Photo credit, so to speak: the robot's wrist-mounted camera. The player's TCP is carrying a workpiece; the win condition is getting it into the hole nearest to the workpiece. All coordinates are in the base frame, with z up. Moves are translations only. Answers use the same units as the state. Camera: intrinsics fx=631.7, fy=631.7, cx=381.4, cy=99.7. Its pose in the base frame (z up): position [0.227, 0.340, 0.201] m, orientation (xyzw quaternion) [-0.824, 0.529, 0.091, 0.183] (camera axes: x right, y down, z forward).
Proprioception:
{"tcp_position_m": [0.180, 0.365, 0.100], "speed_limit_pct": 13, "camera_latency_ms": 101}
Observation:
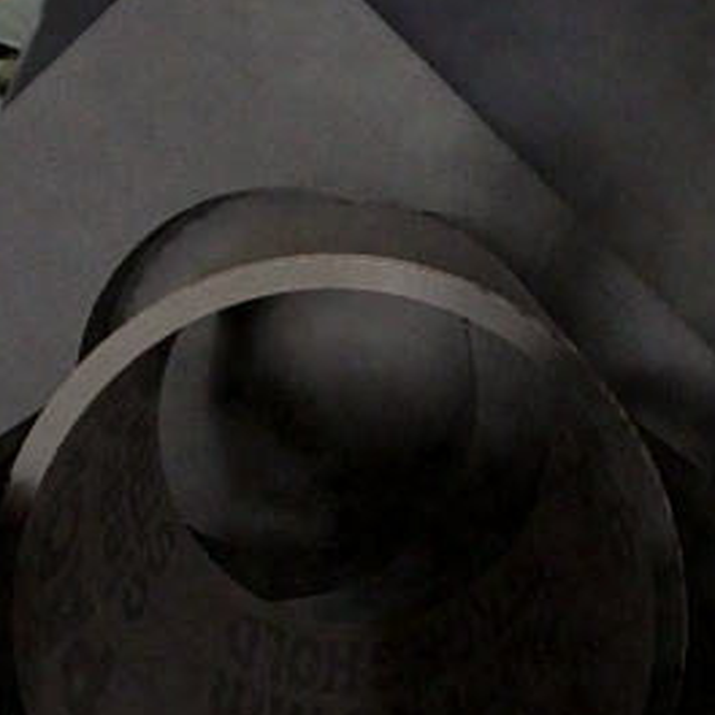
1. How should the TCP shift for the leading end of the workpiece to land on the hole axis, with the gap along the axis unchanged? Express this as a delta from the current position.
[-0.006, 0.015, 0.006]
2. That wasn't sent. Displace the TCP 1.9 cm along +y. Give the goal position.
[0.180, 0.384, 0.100]
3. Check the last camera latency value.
101 ms
